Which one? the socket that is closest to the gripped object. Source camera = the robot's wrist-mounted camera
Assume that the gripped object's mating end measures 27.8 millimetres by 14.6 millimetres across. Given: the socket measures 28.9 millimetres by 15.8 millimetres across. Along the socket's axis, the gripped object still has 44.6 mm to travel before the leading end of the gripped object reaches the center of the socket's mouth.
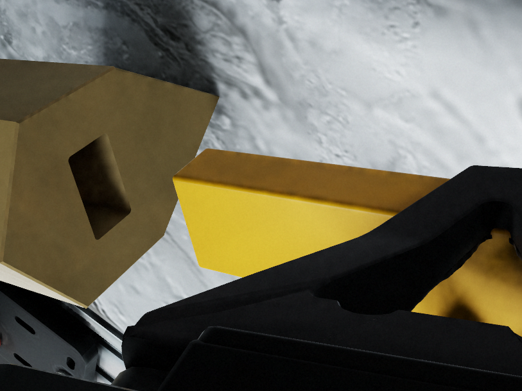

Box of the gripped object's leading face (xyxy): [169, 146, 230, 268]
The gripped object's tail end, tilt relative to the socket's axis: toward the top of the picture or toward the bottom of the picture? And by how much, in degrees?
0°
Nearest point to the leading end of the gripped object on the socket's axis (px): (221, 209)
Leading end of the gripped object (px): (201, 207)
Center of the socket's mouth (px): (101, 186)
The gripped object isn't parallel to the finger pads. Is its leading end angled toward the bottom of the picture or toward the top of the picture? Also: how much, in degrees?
1° down
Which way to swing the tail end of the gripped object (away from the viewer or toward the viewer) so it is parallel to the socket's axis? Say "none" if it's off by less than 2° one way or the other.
none
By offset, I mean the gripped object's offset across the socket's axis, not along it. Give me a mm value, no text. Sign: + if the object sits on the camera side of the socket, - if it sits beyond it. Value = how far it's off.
8.8
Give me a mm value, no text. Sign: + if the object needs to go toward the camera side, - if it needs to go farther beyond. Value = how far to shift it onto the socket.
-8.8
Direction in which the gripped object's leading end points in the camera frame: [-0.86, -0.05, 0.51]
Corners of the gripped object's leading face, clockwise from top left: (169, 176), (205, 146), (230, 234), (197, 268)
